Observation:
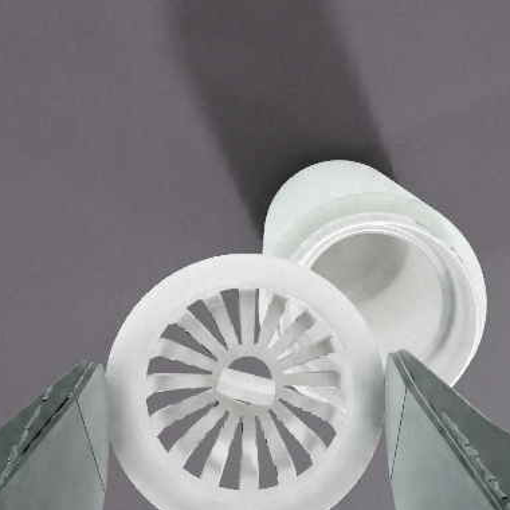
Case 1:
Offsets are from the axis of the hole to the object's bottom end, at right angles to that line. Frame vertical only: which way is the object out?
Toward the top
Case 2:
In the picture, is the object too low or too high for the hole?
It's too high in the picture.
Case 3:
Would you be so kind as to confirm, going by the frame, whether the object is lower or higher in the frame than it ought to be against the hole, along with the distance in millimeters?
Higher, 7.9 mm
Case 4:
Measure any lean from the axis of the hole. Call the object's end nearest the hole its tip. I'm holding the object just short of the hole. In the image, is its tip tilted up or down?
Down
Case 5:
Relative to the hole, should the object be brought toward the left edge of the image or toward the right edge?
It should be brought toward the right edge.
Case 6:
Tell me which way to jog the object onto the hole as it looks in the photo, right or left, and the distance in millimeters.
Right, 30.3 millimeters
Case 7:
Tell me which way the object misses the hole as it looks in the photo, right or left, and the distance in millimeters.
Left, 30.3 millimeters
